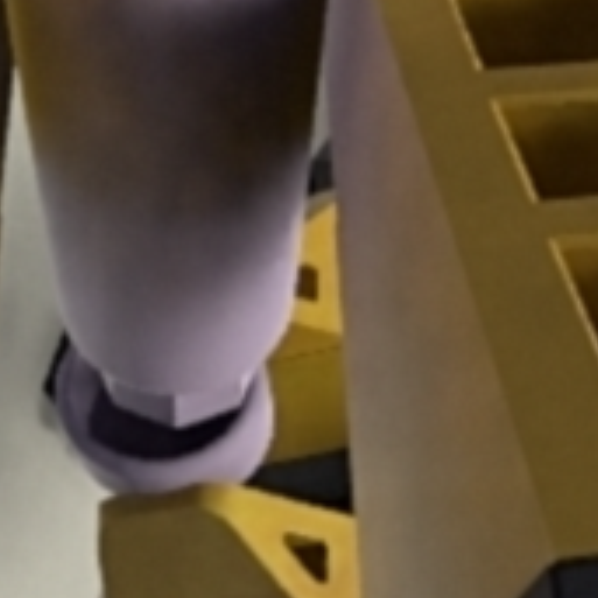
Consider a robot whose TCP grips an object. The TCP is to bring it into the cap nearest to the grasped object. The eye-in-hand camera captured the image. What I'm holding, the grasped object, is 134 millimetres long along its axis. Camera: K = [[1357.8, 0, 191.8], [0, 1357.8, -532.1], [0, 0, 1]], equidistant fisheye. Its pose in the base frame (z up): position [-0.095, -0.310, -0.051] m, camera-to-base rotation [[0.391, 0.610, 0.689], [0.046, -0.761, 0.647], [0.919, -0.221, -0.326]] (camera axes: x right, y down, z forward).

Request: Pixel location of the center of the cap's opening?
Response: (158, 381)

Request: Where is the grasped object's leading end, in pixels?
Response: (177, 353)

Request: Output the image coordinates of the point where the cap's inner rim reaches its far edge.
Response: (136, 308)

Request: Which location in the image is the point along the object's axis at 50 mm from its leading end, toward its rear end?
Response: (169, 82)

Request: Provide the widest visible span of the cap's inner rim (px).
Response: 183 px

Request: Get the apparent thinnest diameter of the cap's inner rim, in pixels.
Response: 154 px

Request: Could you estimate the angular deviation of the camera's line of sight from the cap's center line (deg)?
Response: 25°

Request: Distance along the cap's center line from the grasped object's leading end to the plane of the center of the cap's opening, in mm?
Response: 1.8 mm

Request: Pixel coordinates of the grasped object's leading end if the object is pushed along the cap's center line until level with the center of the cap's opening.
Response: (179, 360)

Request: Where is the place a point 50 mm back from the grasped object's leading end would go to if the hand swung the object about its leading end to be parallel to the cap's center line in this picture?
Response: (99, 70)

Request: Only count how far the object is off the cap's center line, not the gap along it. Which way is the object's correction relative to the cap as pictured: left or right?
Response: Left

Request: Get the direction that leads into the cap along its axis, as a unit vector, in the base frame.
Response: [0.90, -0.37, -0.25]

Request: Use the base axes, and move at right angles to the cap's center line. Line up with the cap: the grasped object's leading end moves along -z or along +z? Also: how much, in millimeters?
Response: -z, 1.6 mm

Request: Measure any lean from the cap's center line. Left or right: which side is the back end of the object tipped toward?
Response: Right

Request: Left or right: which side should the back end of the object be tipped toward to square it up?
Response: Left

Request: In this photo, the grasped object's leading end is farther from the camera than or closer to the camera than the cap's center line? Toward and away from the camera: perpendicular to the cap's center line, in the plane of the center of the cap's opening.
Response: Farther

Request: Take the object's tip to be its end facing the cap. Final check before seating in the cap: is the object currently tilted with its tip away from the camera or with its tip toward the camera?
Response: It is tilted with its tip 3° away from the camera.

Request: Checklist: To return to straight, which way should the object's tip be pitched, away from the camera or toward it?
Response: The tip should be pitched 3° toward the camera.

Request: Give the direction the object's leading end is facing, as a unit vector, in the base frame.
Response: [0.87, -0.35, -0.35]
